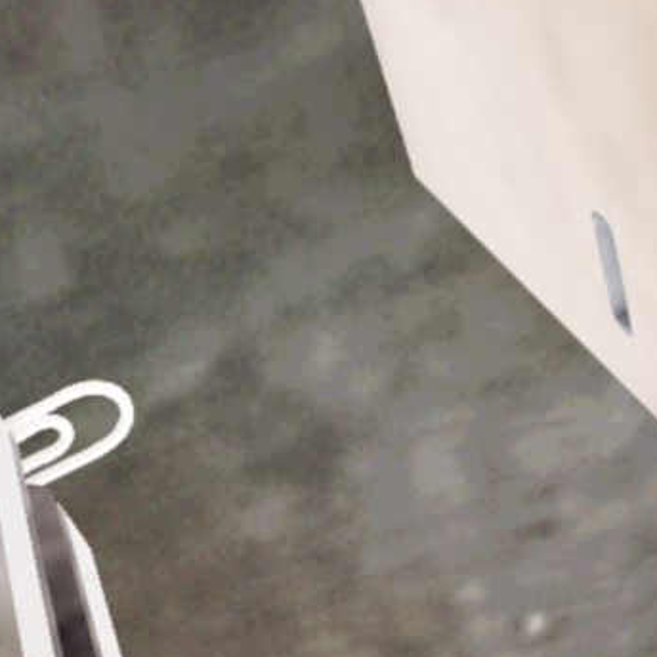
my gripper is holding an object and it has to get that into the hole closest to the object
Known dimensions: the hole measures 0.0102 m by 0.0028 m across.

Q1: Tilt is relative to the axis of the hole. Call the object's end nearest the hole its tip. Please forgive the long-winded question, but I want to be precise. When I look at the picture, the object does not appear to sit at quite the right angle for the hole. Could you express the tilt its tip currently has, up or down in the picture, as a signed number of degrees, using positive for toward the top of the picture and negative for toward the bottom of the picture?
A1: +2°
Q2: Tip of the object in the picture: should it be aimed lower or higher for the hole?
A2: lower
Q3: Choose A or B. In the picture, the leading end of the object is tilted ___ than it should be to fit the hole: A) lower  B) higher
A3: B
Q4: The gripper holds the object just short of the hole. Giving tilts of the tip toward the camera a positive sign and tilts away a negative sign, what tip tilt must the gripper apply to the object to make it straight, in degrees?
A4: +2°
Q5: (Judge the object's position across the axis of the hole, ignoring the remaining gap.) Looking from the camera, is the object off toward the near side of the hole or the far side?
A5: Far side
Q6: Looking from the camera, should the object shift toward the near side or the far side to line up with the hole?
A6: Near side
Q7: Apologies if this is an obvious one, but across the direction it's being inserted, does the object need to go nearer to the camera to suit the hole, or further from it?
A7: nearer
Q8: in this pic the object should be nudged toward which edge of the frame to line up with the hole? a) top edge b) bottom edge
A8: b
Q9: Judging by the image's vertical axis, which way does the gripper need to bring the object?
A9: Down
